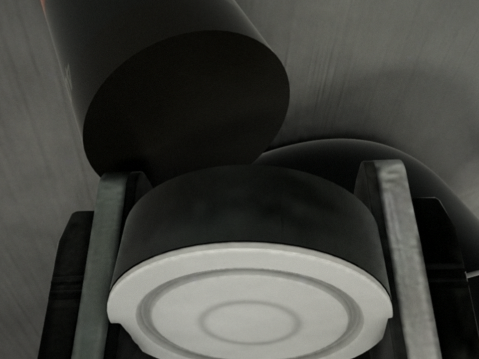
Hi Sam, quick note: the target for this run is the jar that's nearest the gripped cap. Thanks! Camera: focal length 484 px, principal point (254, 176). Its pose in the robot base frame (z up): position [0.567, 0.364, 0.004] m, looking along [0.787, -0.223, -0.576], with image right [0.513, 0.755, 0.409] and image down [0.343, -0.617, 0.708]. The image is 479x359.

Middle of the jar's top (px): (194, 126)
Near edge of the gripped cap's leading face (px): (217, 166)
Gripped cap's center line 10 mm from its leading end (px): (250, 307)
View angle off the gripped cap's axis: 57°
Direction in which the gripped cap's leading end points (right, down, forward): [0.02, -0.75, 0.66]
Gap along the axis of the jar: 27 mm
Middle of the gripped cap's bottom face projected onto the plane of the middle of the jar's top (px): (194, 138)
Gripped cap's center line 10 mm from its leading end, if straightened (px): (278, 302)

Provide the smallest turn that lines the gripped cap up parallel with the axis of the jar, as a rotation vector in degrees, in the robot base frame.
[-19, 16, 0]

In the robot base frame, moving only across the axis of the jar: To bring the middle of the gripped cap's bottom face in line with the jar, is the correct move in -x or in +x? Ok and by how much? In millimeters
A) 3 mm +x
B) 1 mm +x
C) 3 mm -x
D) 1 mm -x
C

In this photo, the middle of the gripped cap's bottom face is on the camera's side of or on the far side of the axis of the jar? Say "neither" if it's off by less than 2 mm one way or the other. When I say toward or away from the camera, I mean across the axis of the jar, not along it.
Far side

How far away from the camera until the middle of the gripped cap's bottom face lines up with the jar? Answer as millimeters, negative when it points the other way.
-3

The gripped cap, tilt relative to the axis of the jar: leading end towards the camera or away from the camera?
Away

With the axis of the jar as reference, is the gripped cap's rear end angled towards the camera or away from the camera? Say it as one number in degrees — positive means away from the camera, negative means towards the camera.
-9

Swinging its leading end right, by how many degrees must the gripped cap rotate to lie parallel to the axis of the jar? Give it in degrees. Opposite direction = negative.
-24

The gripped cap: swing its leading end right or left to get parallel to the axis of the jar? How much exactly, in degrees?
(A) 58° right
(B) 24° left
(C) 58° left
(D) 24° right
B

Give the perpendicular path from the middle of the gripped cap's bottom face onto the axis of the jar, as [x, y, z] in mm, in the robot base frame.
[-2.5, 2.0, 0.0]

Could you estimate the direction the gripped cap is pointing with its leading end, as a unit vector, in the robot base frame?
[0.27, 0.33, -0.90]
